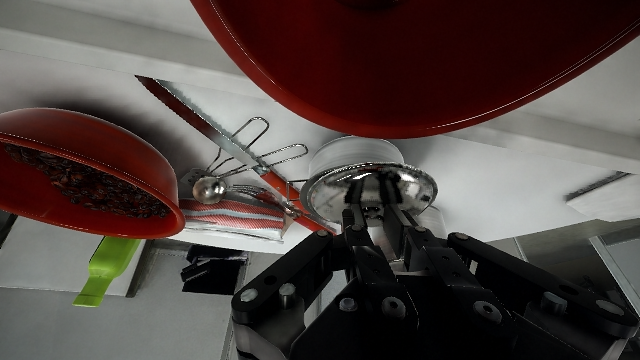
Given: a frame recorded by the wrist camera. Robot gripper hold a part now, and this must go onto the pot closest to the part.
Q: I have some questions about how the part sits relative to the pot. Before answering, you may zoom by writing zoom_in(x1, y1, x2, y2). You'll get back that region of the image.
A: zoom_in(170, 10, 470, 310)
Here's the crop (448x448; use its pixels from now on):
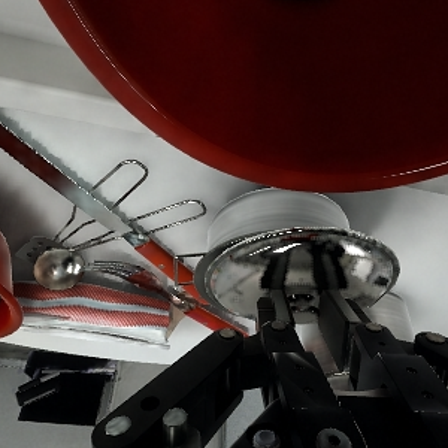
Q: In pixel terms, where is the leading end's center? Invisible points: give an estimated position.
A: [297, 282]
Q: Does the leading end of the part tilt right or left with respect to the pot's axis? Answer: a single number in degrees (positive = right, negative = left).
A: 0
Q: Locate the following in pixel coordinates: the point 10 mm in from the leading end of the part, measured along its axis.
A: [299, 300]
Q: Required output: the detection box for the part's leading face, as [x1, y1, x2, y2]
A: [204, 224, 399, 319]
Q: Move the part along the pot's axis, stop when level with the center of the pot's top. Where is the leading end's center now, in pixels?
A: [296, 267]
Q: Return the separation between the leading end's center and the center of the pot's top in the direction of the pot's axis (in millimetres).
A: 9.2 mm
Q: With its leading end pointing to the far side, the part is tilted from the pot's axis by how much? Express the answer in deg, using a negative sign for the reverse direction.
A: -1
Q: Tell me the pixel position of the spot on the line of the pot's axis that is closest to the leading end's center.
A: [280, 300]
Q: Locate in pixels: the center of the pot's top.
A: [279, 286]
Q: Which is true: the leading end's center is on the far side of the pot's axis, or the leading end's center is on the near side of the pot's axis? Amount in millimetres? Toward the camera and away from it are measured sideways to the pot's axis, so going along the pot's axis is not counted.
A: Near side, 19.2 mm
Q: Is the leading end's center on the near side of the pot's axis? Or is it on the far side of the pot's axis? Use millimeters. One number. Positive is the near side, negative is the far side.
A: 19.2
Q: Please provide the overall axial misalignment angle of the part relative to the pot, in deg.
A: 1°
